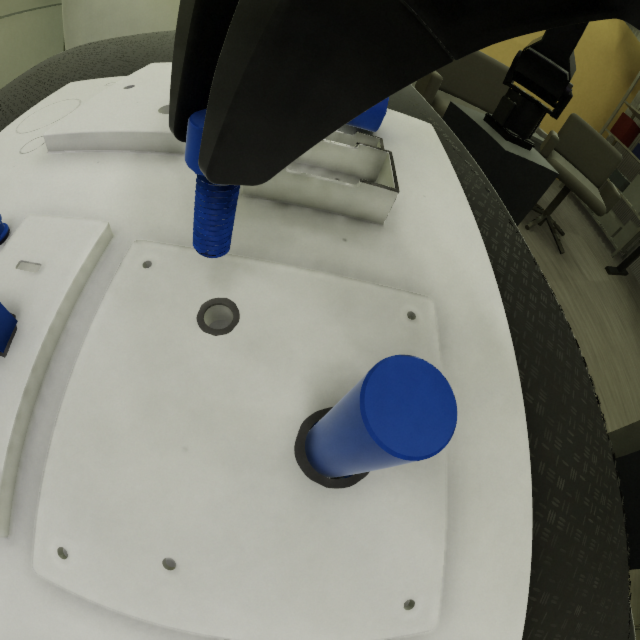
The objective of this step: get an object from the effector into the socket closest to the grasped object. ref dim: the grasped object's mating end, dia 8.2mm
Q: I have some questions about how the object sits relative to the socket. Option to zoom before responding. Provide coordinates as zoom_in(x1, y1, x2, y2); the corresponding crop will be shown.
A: zoom_in(100, 150, 300, 350)
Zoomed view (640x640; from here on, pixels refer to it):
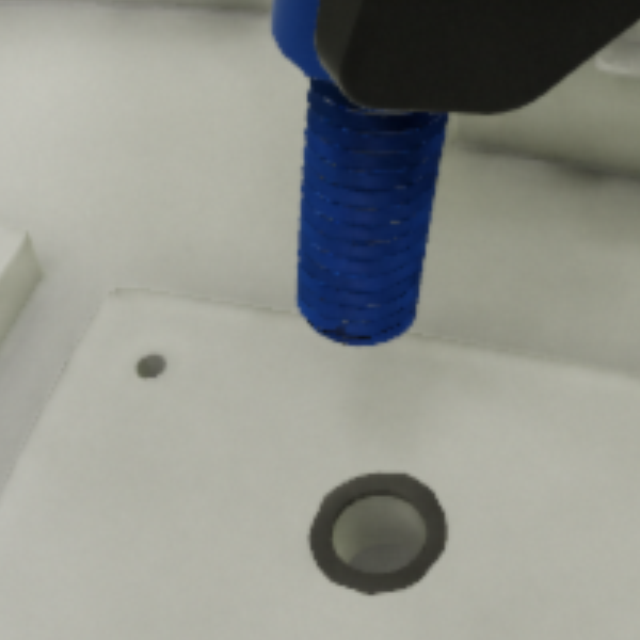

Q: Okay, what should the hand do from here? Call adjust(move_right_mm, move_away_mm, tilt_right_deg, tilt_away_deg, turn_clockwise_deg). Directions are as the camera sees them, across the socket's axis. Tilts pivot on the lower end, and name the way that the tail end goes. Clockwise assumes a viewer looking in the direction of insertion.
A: adjust(0.1, 0.0, -7, -3, 0)
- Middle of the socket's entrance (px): (378, 530)
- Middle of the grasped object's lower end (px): (356, 304)
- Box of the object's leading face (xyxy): [295, 264, 416, 347]
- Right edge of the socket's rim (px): (426, 525)
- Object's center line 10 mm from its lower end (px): (368, 184)
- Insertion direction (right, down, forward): [-0.22, 0.50, 0.84]
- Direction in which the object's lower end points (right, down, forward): [-0.31, 0.56, 0.77]
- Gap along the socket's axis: 2.9 cm
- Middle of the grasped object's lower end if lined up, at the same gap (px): (357, 304)
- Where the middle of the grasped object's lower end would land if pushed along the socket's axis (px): (377, 530)
